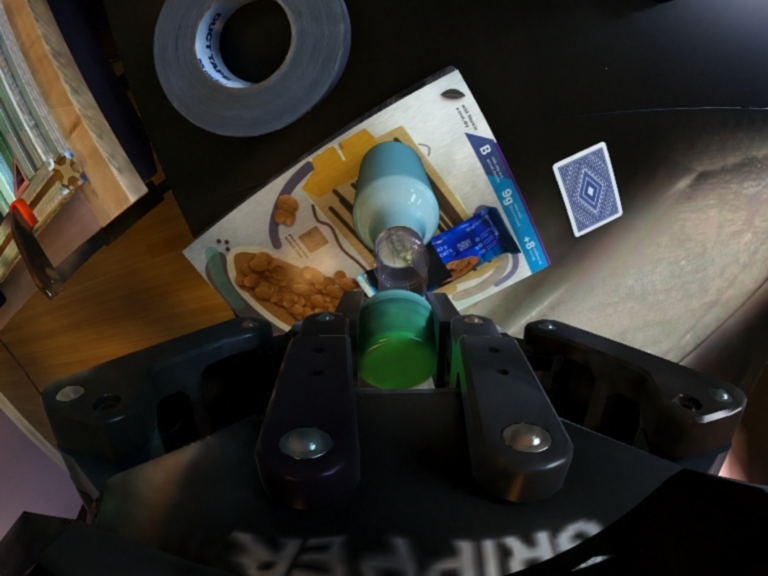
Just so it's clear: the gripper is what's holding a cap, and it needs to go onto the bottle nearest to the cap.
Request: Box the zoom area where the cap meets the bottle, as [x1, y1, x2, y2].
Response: [270, 220, 470, 420]
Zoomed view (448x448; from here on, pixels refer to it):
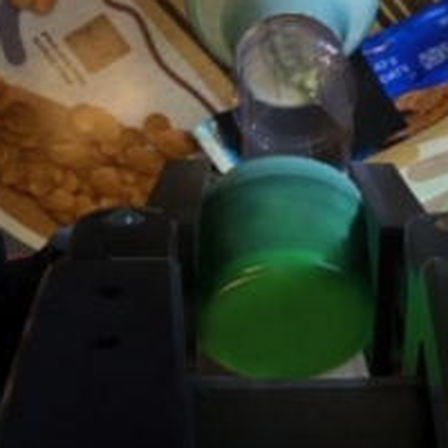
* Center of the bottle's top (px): [297, 146]
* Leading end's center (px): [281, 223]
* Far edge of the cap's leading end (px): [286, 284]
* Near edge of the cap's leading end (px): [276, 154]
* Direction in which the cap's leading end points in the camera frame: [0.00, -0.60, 0.80]
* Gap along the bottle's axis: 26.2 mm
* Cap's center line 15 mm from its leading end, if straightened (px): [284, 294]
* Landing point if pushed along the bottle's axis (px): [276, 128]
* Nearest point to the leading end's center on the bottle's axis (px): [305, 243]

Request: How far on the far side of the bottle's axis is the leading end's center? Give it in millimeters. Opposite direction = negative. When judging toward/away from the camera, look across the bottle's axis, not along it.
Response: -4.1

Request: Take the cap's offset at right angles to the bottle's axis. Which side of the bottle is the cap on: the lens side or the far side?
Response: the lens side

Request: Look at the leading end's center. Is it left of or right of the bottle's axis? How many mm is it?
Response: 3.3 mm left

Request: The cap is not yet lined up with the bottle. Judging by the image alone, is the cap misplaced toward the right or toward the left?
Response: Toward the left

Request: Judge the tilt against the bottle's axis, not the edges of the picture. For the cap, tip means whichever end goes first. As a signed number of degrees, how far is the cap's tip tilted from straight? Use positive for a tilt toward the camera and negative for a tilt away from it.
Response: +3°

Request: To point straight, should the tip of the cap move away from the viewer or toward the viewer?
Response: away
